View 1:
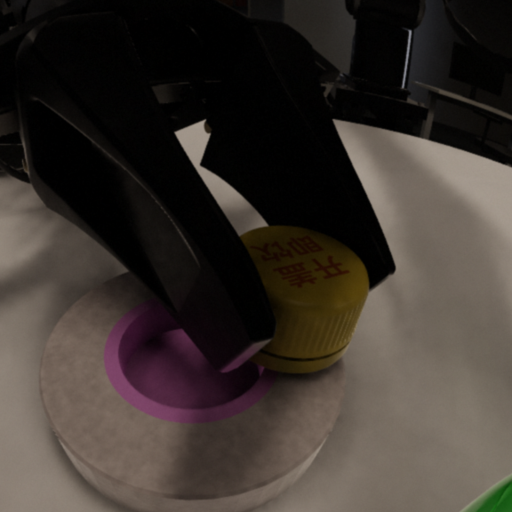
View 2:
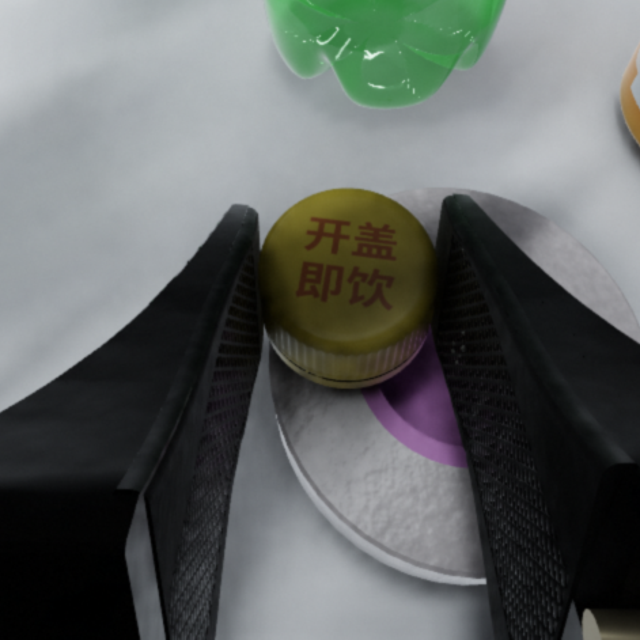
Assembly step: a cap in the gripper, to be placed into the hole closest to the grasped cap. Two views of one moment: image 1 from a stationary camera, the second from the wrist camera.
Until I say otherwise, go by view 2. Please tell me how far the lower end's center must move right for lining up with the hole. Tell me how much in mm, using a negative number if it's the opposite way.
21.6
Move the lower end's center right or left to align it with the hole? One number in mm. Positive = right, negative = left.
21.6
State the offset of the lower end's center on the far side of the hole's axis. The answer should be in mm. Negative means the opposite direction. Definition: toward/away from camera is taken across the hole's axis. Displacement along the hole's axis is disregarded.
0.7
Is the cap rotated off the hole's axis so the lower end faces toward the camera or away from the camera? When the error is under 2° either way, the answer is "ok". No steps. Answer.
ok
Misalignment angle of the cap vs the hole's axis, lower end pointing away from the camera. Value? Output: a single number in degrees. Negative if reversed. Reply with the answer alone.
-1
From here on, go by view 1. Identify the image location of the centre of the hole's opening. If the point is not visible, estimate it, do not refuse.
(192, 346)
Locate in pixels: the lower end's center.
(285, 320)
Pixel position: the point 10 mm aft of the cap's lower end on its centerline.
(294, 285)
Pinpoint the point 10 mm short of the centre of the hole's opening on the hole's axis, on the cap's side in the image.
(192, 312)
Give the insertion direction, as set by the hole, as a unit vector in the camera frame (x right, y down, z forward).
[0.02, 0.75, 0.67]
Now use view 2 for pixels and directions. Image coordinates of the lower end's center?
(346, 303)
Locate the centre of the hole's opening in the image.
(459, 348)
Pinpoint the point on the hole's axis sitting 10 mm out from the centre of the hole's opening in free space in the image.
(469, 328)
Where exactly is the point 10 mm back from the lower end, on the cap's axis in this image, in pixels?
(347, 278)
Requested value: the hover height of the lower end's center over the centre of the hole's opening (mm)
3.7
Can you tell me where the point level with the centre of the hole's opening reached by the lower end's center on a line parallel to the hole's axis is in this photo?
(346, 310)
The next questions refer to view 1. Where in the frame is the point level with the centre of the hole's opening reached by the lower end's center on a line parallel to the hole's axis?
(283, 332)
